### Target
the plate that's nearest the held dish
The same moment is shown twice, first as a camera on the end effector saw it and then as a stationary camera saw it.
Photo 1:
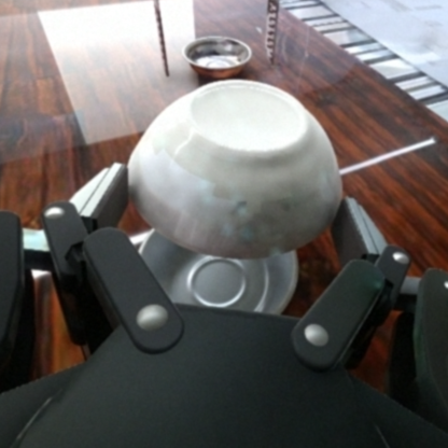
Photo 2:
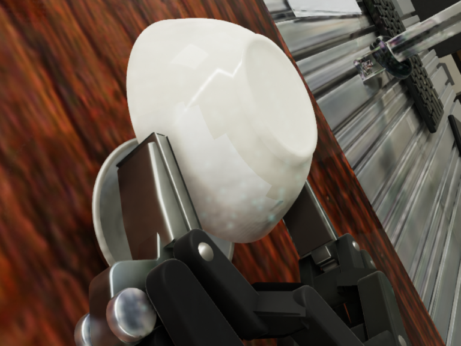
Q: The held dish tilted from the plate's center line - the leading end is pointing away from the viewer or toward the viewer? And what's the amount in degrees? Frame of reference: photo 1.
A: 0°
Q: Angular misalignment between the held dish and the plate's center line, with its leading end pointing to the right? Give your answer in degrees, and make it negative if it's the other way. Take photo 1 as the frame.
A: -5
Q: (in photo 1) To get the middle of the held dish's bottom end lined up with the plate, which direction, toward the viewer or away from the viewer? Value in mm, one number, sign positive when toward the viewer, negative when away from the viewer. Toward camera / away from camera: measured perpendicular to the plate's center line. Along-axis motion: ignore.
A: 30.6
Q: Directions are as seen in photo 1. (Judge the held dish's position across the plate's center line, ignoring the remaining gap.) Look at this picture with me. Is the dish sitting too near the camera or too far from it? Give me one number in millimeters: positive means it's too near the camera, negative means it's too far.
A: -30.6 mm
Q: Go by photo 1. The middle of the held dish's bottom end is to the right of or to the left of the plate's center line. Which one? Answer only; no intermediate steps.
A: right
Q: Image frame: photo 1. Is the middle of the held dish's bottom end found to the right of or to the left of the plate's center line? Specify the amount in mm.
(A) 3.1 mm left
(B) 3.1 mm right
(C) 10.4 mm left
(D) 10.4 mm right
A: D
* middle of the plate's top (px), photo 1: (217, 259)
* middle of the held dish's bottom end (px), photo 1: (239, 170)
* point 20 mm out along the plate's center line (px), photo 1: (216, 234)
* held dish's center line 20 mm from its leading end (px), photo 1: (244, 136)
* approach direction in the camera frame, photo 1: [-0.06, 0.69, 0.72]
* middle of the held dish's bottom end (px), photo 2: (220, 127)
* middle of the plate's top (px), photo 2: (174, 216)
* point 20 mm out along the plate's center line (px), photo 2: (205, 203)
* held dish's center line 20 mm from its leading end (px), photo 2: (257, 108)
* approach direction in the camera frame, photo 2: [-0.71, 0.32, 0.63]
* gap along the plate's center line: 28.9 mm
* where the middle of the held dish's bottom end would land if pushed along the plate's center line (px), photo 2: (178, 151)
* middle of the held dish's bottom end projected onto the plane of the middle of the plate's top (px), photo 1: (238, 209)
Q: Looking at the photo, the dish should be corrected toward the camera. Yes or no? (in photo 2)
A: Yes
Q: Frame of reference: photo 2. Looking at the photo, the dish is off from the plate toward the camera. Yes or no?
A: No
